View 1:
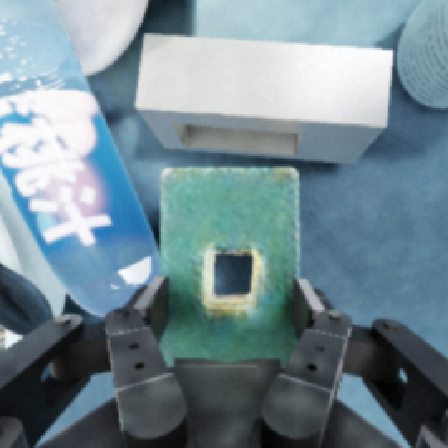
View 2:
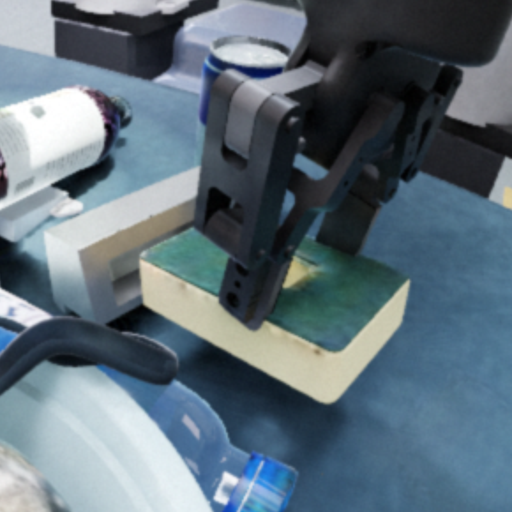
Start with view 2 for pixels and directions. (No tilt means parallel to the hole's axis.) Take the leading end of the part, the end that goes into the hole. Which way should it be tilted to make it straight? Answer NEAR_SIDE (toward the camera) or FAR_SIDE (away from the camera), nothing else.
FAR_SIDE

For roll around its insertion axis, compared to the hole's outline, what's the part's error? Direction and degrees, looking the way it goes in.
Clockwise 3°

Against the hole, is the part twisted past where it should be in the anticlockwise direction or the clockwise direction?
clockwise

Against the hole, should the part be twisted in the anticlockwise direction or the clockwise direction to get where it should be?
anticlockwise

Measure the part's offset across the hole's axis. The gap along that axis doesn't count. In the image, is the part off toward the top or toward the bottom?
Top

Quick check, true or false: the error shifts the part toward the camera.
True
